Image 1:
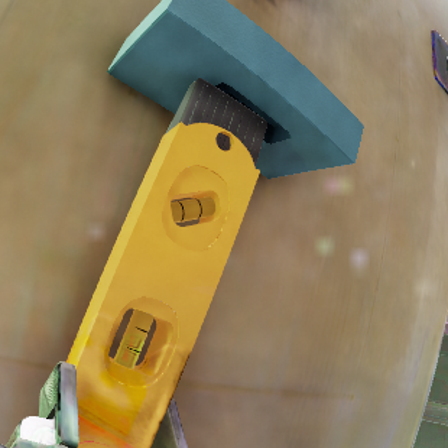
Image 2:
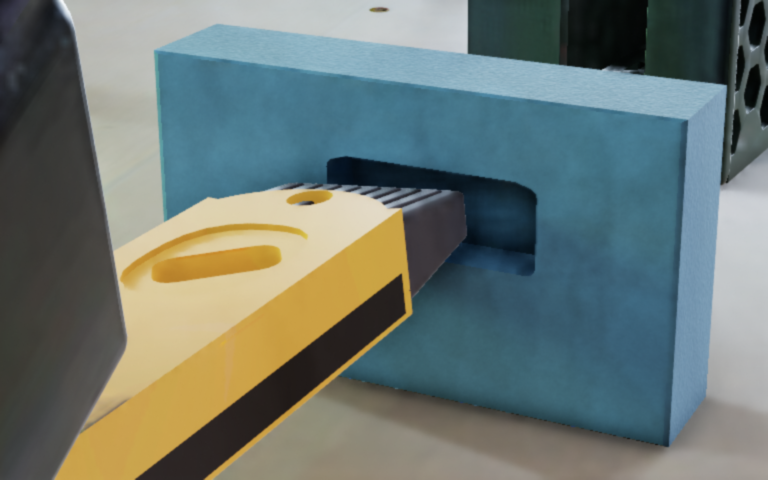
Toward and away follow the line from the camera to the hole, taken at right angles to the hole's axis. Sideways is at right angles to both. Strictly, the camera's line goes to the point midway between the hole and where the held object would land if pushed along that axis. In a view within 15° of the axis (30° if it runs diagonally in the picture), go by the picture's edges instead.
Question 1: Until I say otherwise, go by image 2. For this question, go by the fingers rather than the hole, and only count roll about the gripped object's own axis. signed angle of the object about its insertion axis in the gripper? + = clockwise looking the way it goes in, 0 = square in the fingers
-5°

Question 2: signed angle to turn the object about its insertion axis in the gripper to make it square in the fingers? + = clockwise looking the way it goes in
+5°

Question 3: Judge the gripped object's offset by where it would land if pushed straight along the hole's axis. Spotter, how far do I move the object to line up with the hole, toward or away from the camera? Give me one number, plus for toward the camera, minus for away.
+8.7 mm

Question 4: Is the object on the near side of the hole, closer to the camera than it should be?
No

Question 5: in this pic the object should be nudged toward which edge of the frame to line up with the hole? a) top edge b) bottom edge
b

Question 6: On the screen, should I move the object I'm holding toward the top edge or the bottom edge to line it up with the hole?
bottom

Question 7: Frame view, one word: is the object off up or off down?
up

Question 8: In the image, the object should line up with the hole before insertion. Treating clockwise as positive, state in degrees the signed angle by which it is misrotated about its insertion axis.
-6°

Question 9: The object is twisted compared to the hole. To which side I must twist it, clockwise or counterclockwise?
Clockwise

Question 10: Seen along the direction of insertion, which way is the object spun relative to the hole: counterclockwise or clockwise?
It's spun counterclockwise.
